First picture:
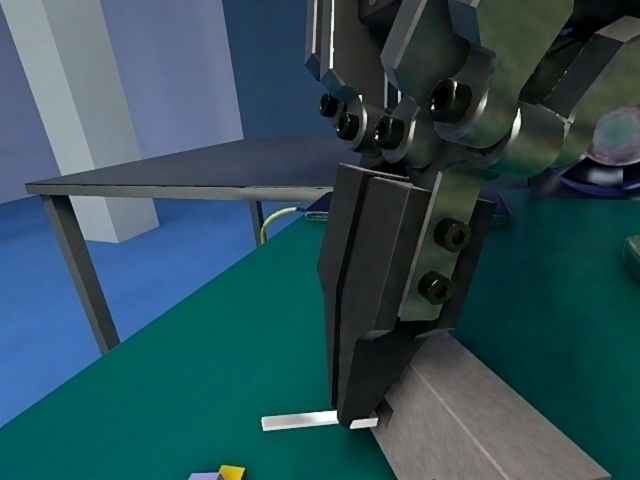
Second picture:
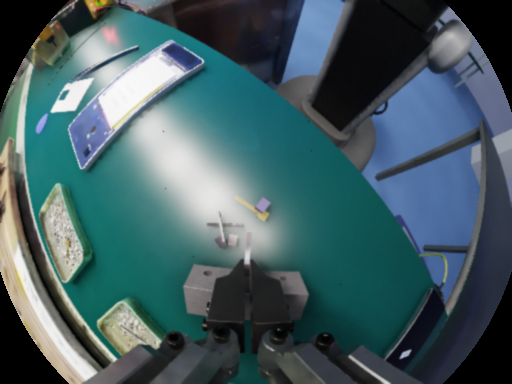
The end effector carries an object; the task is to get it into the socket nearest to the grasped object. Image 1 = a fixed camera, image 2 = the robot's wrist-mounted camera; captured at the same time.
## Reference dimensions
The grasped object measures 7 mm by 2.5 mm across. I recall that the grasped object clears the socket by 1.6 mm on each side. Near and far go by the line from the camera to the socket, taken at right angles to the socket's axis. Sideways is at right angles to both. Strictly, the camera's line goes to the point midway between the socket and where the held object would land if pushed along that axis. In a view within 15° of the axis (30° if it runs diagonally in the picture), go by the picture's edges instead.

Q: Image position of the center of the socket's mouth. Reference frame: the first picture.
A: [380, 405]
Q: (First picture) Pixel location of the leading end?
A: [370, 411]
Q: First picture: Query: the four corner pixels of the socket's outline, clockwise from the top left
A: [374, 382], [393, 411], [386, 429], [368, 399]
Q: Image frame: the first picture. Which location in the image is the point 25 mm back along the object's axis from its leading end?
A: [276, 420]
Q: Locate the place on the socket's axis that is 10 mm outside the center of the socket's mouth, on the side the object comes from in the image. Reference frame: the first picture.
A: [345, 406]
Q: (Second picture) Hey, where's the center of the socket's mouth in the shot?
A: [245, 277]
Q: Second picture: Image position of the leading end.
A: [246, 272]
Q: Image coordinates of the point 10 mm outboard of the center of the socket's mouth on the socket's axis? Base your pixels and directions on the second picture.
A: [246, 264]
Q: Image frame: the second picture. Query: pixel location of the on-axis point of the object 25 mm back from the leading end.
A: [249, 236]
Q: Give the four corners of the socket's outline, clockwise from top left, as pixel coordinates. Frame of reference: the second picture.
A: [237, 273], [253, 275], [254, 280], [237, 279]
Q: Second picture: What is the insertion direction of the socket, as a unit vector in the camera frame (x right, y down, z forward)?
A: [-0.10, 0.98, 0.18]
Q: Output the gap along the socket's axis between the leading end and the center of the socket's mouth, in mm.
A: 2 mm
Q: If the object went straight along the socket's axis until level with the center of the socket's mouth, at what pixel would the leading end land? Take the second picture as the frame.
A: [245, 275]
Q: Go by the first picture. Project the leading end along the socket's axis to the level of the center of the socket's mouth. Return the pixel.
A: [378, 411]
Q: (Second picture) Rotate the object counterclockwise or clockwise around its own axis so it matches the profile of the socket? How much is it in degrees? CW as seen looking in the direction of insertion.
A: Clockwise, 1 degree
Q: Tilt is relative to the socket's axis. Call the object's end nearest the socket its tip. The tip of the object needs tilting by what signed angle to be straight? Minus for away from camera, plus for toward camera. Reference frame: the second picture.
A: -3°
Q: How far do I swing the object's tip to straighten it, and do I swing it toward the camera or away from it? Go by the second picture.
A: 3°, away from the camera
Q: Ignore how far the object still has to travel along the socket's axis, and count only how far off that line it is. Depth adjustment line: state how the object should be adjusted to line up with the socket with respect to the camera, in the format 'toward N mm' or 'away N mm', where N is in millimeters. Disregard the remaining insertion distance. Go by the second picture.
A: toward 2 mm
